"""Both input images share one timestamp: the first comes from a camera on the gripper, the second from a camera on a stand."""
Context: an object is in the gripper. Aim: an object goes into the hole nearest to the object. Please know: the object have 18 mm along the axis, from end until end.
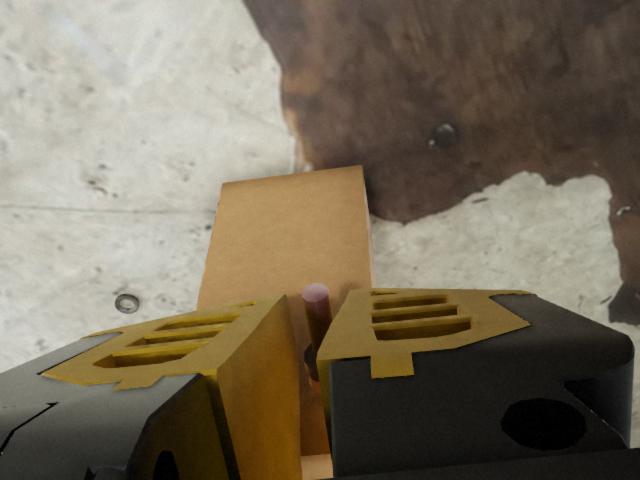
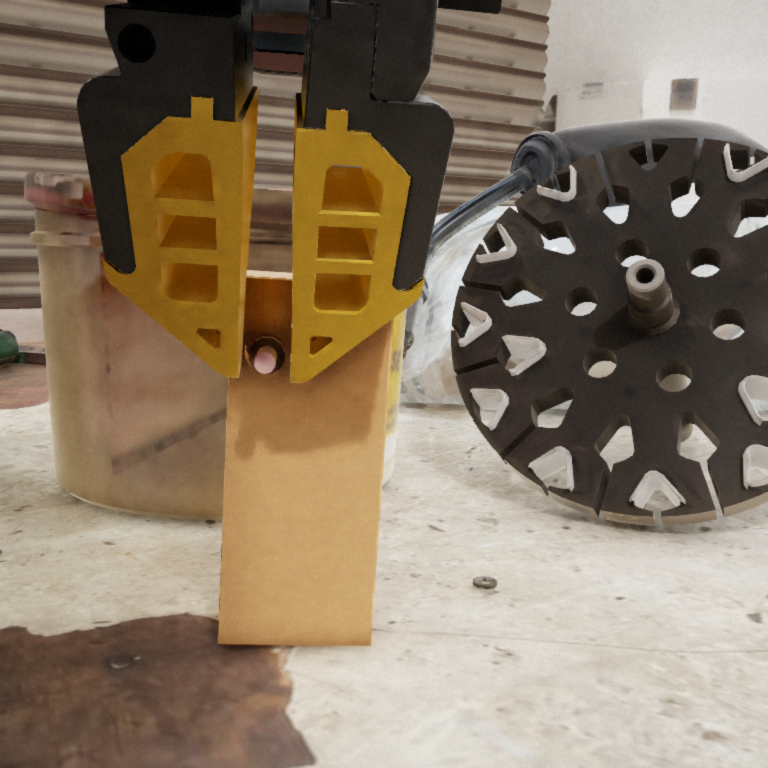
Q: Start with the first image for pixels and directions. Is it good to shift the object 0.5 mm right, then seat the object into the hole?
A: No. Swing the object's rear end 3° away from the camera, pivoting on its leading end. Then make that move, and push it straight in.
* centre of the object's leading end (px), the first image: (328,365)
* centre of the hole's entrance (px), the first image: (333,375)
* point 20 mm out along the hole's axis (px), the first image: (316,293)
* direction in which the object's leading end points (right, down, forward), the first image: [0.14, 0.76, 0.63]
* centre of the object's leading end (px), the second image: (267,354)
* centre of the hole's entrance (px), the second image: (264,352)
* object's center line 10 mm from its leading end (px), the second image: (266,359)
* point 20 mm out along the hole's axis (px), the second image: (263,366)
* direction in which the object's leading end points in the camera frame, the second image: [-0.11, -0.13, 0.98]
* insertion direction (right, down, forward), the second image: [-0.12, -0.18, 0.98]
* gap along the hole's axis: 2.7 mm
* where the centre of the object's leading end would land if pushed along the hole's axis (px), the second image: (267,352)
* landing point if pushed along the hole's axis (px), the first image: (330,375)
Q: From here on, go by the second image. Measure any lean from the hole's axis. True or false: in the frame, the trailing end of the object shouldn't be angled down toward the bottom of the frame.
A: False
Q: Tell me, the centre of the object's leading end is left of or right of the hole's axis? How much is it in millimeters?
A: 0.5 mm right
